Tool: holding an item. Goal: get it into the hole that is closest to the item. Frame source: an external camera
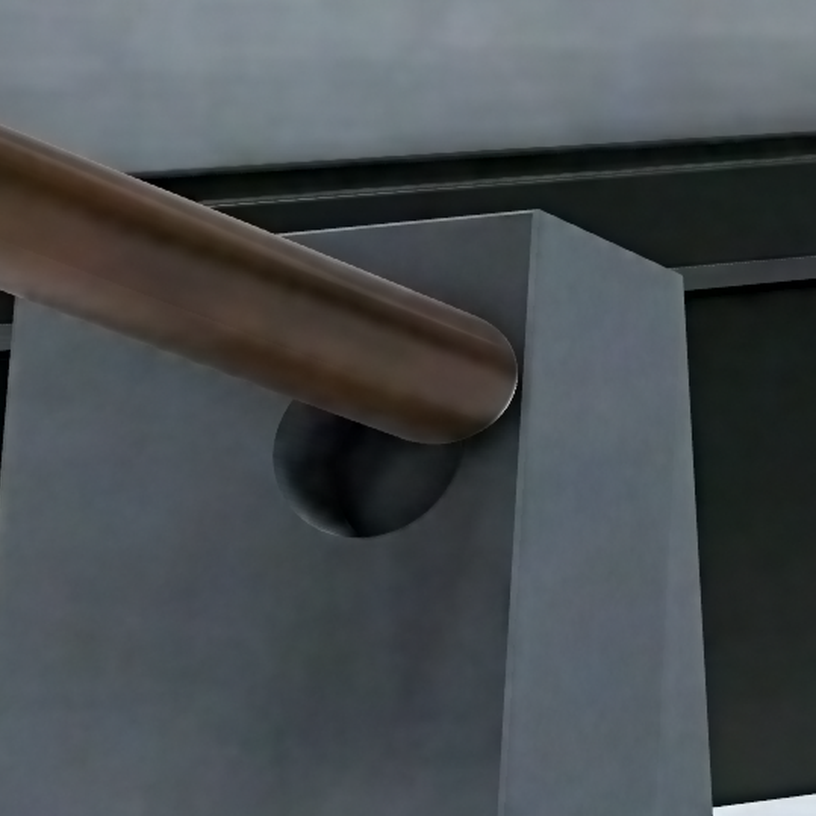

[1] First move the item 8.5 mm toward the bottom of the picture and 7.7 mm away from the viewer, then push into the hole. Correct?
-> Yes. It's already straight, so go ahead.
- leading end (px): [452, 382]
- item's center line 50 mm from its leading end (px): [146, 266]
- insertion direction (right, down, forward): [0.56, 0.21, 0.80]
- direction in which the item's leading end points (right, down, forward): [0.55, 0.20, 0.81]
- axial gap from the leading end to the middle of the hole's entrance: 1.4 mm
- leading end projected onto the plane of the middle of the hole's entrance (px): [460, 385]
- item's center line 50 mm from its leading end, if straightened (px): [139, 260]
